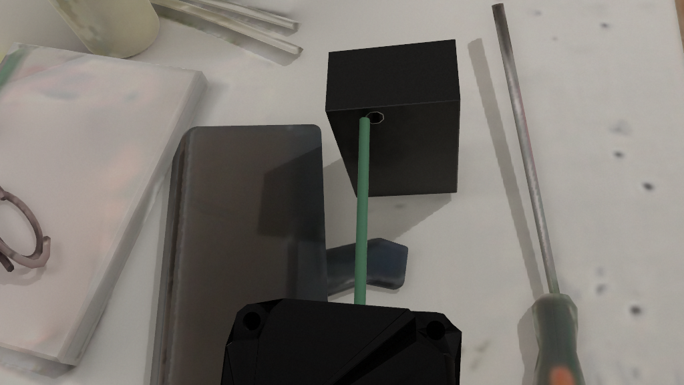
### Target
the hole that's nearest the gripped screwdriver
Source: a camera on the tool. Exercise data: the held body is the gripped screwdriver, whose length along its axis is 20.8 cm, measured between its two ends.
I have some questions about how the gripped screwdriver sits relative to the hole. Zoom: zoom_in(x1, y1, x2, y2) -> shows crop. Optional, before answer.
zoom_in(330, 90, 430, 190)
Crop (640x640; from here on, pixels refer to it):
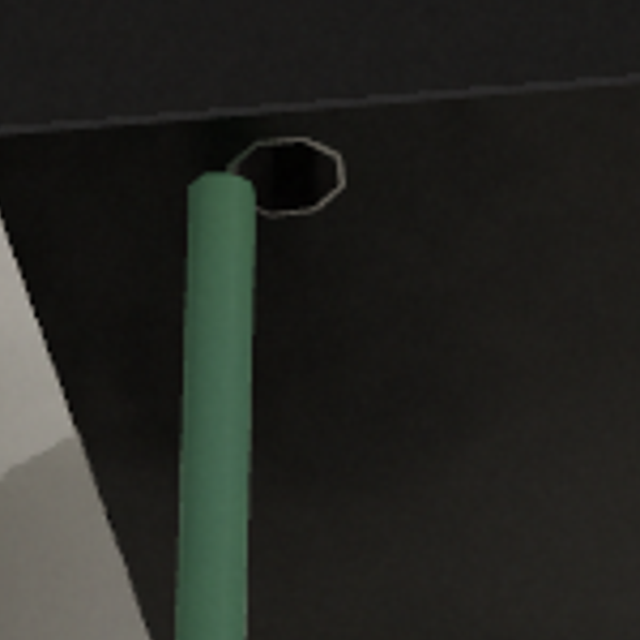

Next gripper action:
Tilt the gripped screwdriver's tail end 5.5° to the near side, pivoting on its leading end. Shift the gripped screwdriver 4.4 mm right and 1.9 mm to the far side. Then guide it straight in.

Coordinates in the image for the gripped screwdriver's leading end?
(223, 190)

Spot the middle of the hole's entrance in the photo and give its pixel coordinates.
(287, 177)

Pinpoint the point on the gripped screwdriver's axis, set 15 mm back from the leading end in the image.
(217, 387)

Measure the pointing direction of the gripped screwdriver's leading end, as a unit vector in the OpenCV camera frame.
[0.04, -0.93, 0.36]

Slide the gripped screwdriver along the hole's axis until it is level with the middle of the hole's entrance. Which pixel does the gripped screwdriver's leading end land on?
(223, 161)
